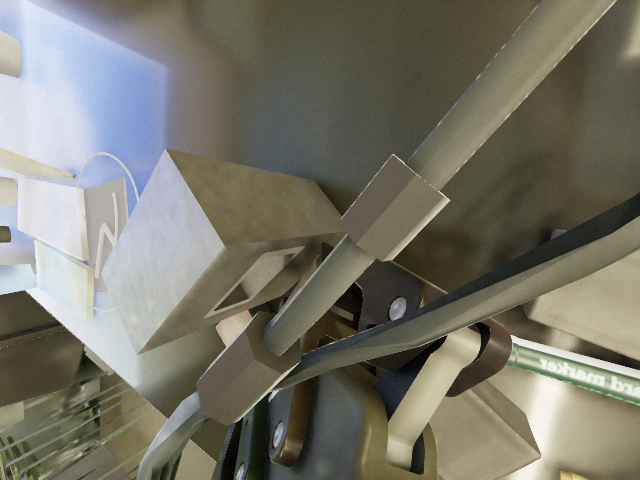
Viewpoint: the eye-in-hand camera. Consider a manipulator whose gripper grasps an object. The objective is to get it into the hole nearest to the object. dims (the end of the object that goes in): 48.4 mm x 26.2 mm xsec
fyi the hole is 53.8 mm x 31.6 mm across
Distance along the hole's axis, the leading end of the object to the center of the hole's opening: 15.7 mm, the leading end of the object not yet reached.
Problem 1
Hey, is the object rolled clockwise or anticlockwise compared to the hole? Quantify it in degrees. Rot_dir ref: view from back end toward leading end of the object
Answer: 0°
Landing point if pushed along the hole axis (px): (293, 257)
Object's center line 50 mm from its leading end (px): (368, 336)
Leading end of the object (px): (307, 277)
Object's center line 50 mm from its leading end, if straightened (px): (355, 348)
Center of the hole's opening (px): (255, 281)
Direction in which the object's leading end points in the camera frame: [-0.72, -0.64, 0.26]

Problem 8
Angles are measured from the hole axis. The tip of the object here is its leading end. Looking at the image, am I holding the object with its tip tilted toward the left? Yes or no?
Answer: Yes

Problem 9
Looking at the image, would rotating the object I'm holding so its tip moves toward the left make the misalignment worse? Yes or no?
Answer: Yes

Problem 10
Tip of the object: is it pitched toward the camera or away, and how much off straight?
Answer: Away, 3°

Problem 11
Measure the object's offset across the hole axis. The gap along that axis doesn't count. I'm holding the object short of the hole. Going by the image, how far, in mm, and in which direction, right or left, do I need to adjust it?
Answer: 27.9 mm, left

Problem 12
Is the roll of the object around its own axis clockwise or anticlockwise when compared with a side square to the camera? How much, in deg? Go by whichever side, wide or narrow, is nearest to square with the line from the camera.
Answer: Anticlockwise, 31°
